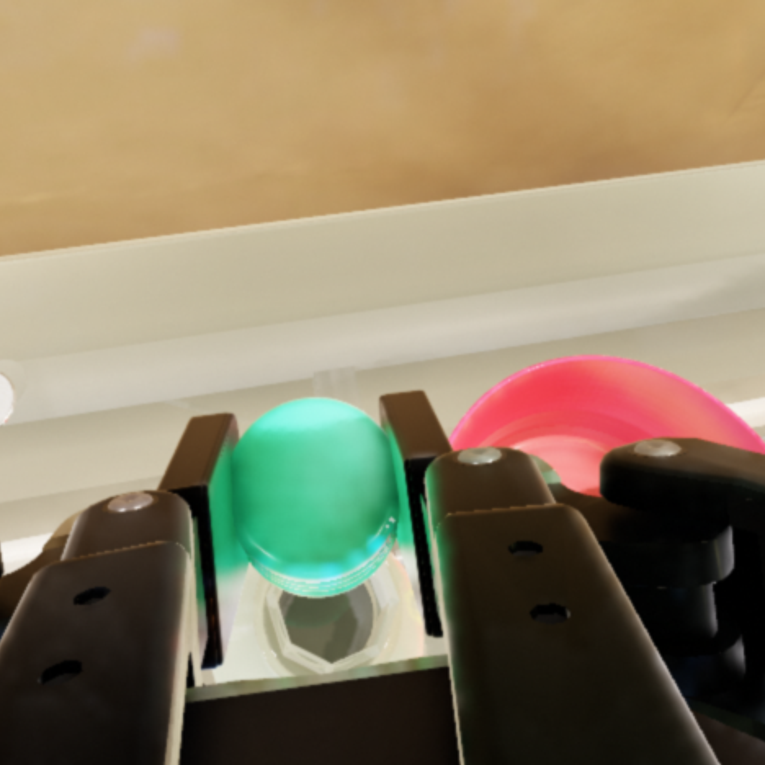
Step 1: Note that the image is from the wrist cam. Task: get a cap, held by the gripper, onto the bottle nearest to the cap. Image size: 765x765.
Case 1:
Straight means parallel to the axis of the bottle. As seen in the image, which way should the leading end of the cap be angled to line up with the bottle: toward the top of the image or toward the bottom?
top
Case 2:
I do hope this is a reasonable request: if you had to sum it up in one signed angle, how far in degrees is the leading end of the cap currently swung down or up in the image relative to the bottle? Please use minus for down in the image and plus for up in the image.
-3°
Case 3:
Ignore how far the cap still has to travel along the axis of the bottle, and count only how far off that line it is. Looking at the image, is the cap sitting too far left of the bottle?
Yes
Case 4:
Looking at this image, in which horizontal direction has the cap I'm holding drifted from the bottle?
To the left.
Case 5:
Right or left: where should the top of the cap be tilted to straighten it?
right
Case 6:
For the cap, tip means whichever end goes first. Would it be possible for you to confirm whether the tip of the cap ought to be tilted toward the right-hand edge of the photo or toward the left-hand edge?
It ought to be tilted toward the left-hand edge.
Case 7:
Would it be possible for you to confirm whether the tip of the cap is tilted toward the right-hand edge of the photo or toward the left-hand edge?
It is tilted toward the right-hand edge.
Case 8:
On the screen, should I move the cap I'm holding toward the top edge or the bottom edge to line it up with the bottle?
bottom
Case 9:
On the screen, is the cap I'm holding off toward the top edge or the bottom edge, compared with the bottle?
top
